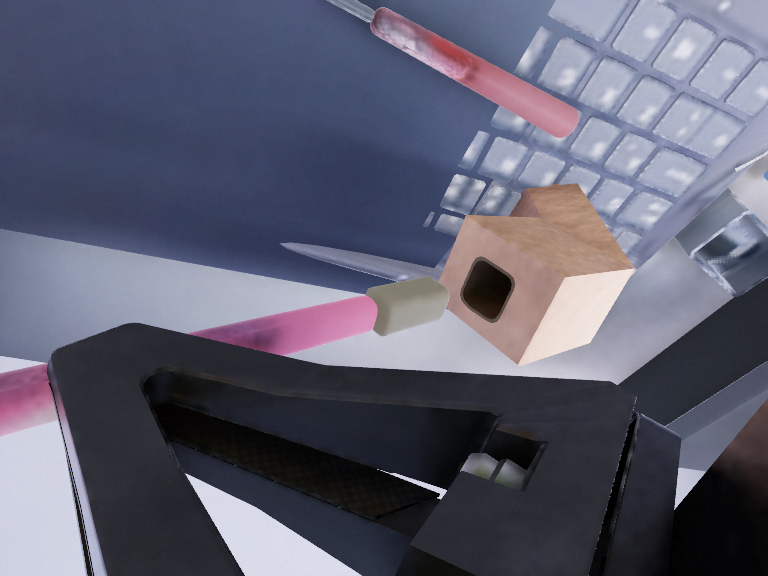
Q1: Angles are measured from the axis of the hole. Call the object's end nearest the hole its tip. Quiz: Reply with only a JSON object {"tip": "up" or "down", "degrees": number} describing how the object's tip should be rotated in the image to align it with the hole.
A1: {"tip": "down", "degrees": 5}

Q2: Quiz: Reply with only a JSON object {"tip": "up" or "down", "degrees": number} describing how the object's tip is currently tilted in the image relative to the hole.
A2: {"tip": "up", "degrees": 5}

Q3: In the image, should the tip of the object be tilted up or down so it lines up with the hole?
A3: down

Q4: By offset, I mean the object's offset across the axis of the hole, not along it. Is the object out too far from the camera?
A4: No

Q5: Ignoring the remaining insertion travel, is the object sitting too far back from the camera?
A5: No.

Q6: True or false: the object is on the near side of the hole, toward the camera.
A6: True
